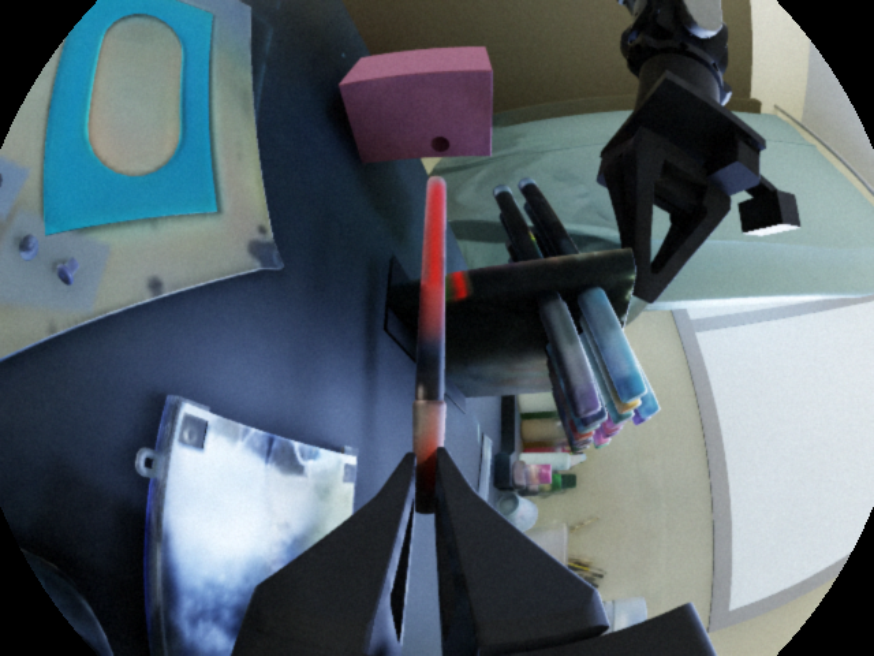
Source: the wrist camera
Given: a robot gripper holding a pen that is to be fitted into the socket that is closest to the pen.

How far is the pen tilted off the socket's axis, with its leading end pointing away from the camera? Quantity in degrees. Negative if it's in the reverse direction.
-14.1
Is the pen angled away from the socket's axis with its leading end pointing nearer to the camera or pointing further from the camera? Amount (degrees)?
14.1° nearer
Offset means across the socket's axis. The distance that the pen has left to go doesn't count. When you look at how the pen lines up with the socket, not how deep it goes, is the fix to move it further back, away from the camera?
Yes
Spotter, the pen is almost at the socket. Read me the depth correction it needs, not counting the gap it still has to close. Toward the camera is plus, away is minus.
-1.8 mm
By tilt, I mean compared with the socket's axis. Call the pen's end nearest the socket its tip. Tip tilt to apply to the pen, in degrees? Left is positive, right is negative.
-2.1°
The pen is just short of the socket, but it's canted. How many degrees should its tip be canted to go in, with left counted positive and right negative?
-2.1°
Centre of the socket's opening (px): (440, 144)
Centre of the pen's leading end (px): (436, 179)
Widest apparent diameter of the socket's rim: 19 px
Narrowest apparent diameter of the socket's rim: 15 px
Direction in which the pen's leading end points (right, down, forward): [0.03, -0.98, 0.21]
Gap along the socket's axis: 32.5 mm
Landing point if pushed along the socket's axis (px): (439, 141)
